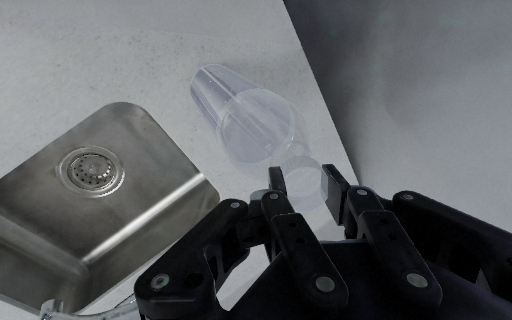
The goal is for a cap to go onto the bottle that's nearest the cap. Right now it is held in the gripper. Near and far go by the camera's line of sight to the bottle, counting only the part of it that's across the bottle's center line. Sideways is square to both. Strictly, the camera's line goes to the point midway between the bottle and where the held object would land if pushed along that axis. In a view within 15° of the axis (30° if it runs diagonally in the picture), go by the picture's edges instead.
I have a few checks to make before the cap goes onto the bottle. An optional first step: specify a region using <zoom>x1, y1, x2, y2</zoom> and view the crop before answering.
<zoom>230, 120, 340, 230</zoom>
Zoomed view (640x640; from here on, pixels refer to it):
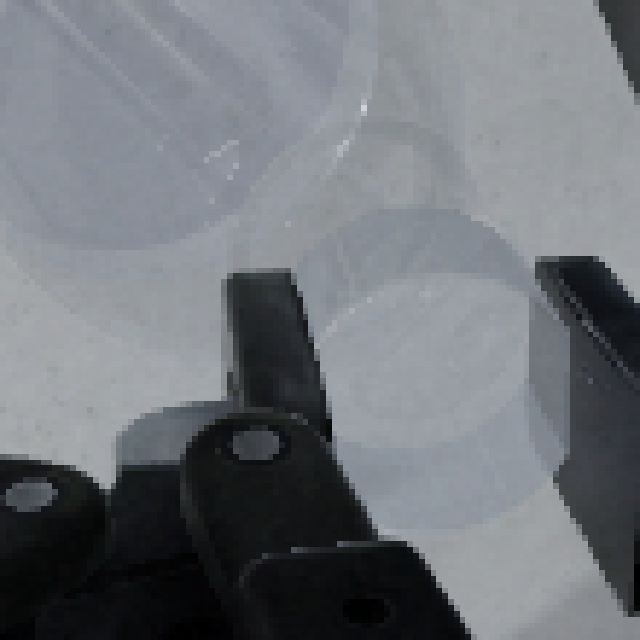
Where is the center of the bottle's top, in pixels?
(360, 252)
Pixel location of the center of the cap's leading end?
(406, 332)
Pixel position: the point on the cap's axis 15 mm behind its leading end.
(432, 397)
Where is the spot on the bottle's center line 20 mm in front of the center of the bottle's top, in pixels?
(444, 331)
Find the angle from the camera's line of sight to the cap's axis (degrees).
27.8°
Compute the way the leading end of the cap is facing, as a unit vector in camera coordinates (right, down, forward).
[-0.02, -0.38, 0.93]
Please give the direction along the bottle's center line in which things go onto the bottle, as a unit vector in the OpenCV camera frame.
[-0.34, -0.42, 0.84]
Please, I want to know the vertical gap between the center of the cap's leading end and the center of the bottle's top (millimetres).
17.0 mm
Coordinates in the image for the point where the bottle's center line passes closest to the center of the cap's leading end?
(430, 318)
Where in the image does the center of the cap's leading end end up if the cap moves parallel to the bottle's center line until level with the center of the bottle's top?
(338, 264)
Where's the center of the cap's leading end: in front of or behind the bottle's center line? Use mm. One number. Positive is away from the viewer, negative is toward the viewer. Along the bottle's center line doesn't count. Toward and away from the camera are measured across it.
-1.1
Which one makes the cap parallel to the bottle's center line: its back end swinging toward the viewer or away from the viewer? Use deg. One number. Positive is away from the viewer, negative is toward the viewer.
+15.8
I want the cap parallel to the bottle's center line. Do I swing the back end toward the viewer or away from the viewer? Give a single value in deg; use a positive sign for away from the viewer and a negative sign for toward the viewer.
+15.8
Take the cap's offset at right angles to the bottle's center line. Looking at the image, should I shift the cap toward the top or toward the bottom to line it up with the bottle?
Shift it toward the top of the image.
